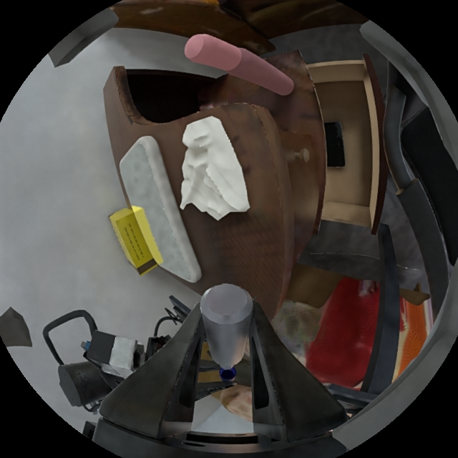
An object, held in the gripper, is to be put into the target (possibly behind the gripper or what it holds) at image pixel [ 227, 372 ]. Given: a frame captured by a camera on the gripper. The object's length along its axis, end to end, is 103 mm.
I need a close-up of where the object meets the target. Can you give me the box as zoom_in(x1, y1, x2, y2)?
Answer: zoom_in(170, 320, 270, 420)
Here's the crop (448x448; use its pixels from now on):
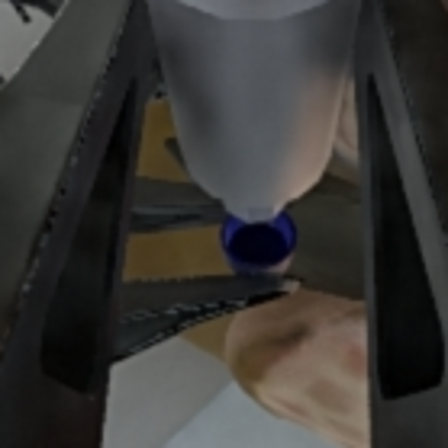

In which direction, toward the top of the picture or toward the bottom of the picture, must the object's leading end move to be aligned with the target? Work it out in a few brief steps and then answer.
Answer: Leading end at (254, 194), target at (258, 235)
Gap along the axis ≈ 26.6 mm
Pushed straight in, it lands at (254, 219)
Its miss has a component of 16.5 px toward the top of the picture
Scale that way ≈ 3.76 px/mm
Offset = 16.5 / 3.76 = 4.4 mm
Answer: Down

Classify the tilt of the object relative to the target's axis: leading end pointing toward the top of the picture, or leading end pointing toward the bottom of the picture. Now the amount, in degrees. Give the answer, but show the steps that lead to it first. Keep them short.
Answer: Leading end at (254, 194)
50 mm back along its center line: (252, 104)
If it were straight, that would be at (255, 120)
The difference has a component of 16.0 px toward the top of the picture
At about 5.61 px/mm, that's 16.0 / 5.61 = 2.9 mm
Its back end leans asin(2.9 / 50) = 3° that way, so its leading end points toward the bottom of the picture
Answer: Down, 3 degrees

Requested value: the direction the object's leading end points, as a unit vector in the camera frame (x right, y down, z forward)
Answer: [0.00, 0.88, 0.47]
